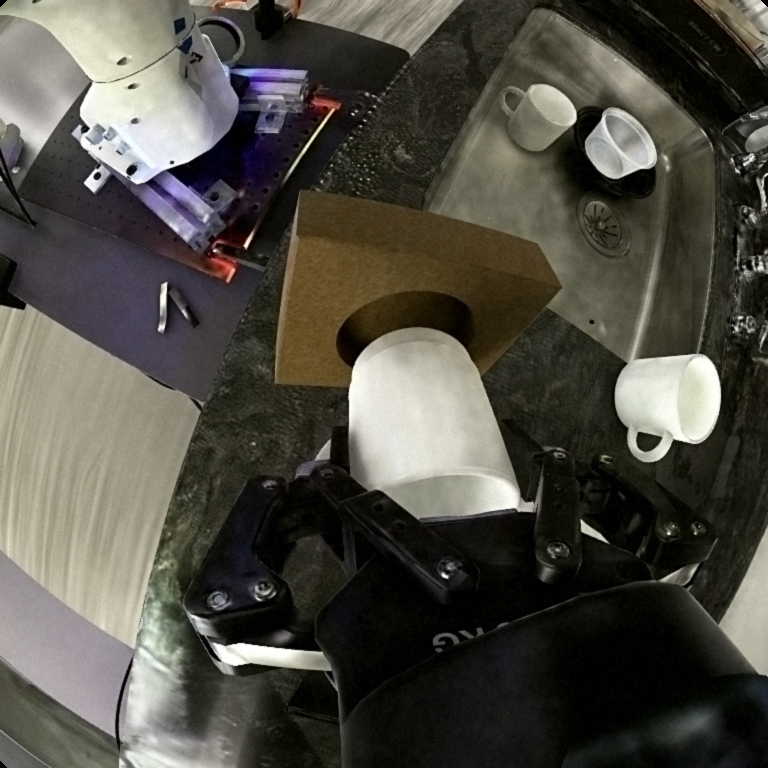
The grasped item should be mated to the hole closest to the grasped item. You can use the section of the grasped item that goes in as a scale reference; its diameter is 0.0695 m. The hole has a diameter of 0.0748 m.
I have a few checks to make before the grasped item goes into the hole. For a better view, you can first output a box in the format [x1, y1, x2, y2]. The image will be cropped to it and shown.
[230, 200, 620, 590]
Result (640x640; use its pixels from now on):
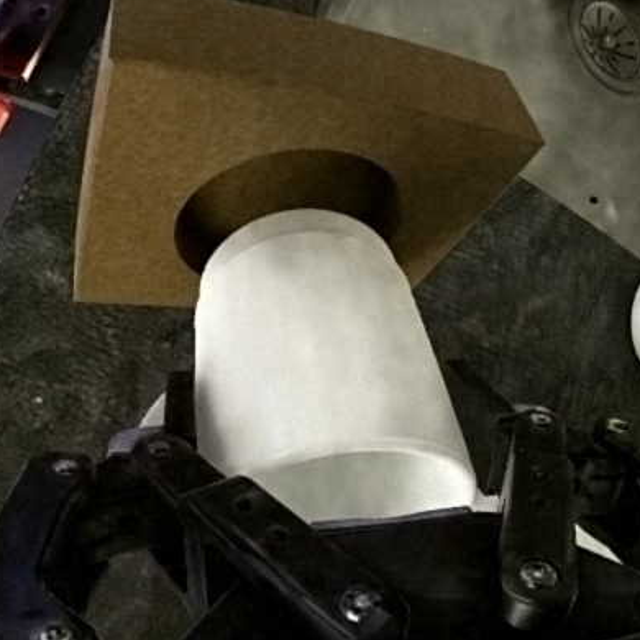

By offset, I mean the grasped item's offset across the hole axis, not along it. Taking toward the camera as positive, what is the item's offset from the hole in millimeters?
-17.3 mm

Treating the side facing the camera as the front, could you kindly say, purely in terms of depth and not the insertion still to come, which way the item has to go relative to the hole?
Toward the front

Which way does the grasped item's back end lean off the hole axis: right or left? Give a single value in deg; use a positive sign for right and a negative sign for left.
0

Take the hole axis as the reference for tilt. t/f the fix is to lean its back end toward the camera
false

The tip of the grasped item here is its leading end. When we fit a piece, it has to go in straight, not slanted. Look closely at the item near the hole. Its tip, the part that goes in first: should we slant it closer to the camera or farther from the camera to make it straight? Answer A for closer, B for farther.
A

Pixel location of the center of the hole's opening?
[290, 230]

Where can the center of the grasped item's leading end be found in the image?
[299, 289]

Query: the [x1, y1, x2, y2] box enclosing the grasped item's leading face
[200, 206, 394, 356]

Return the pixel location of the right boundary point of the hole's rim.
[404, 209]

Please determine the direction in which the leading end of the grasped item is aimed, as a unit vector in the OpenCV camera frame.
[-0.06, -0.67, 0.74]

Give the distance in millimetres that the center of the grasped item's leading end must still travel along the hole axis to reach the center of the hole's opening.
12.1 mm

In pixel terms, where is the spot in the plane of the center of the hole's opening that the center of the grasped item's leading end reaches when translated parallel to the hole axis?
[293, 259]
